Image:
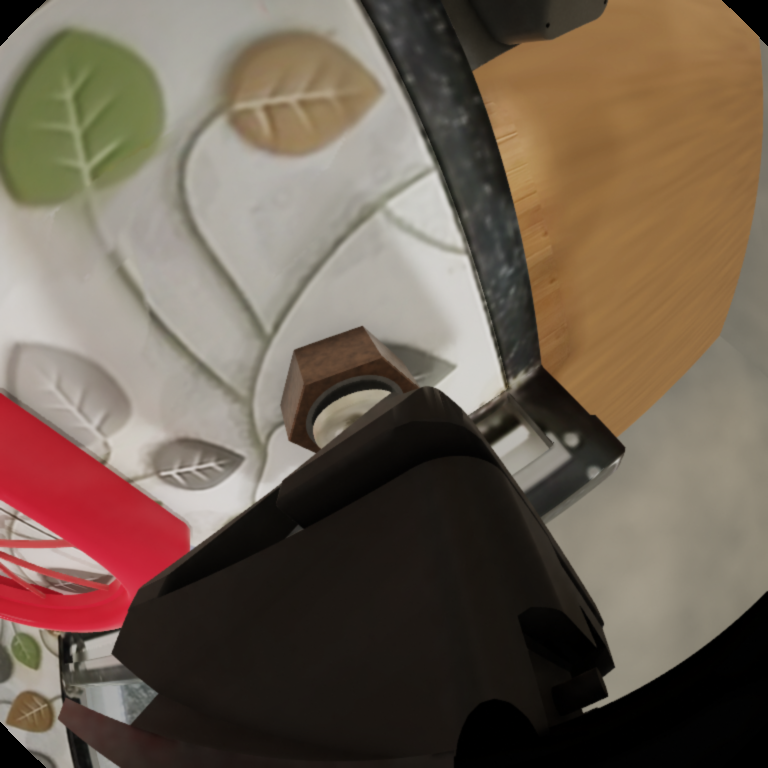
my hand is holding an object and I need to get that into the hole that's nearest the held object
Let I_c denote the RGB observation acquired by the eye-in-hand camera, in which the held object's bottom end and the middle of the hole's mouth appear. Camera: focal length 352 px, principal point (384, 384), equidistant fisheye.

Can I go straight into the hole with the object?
No. Tilt the object's rear end 3° to the right and 8° toward the viewer, pivoting on its leading end. Move the object 4 mm away from the viewer. Then slide it straight in.

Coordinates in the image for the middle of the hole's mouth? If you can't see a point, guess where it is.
(356, 416)

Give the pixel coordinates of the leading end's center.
(358, 419)

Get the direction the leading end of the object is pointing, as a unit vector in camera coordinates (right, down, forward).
[-0.34, -0.73, 0.59]

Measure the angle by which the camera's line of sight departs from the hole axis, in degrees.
49

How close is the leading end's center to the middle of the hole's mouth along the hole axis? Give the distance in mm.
4 mm

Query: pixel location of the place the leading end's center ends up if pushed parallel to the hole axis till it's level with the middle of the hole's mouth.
(353, 410)
